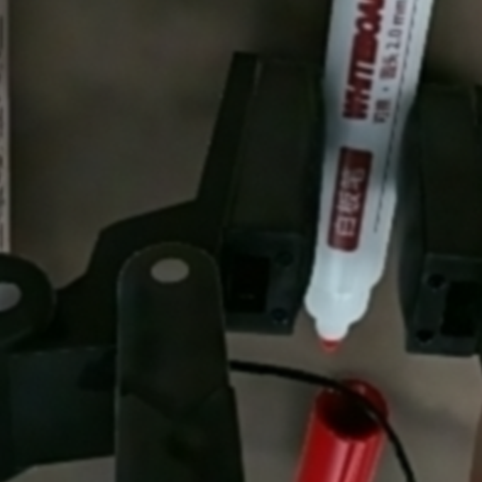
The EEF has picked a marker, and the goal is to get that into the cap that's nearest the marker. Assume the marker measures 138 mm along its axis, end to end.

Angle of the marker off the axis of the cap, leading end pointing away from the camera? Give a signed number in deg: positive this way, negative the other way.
2.0

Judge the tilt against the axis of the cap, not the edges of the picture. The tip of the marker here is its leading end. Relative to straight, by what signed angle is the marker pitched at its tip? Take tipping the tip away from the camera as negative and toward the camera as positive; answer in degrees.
-2.0°

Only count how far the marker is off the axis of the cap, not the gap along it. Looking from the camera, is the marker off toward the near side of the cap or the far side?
Far side

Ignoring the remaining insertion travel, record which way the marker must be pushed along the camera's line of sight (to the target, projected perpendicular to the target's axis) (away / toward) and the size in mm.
Toward, 1 mm

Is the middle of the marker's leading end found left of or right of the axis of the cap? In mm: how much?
left, 8 mm

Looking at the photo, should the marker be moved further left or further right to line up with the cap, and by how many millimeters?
Further right, 8 mm

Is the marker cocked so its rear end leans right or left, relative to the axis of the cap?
left

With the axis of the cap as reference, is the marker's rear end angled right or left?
left

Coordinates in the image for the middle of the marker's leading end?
(328, 347)

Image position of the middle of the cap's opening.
(352, 408)

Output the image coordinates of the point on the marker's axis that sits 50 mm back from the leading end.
(357, 164)

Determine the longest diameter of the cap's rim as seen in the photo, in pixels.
63 px

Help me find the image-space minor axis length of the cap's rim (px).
52 px

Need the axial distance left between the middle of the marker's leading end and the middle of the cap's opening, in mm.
15 mm

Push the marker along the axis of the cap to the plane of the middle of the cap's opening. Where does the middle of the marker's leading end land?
(317, 395)
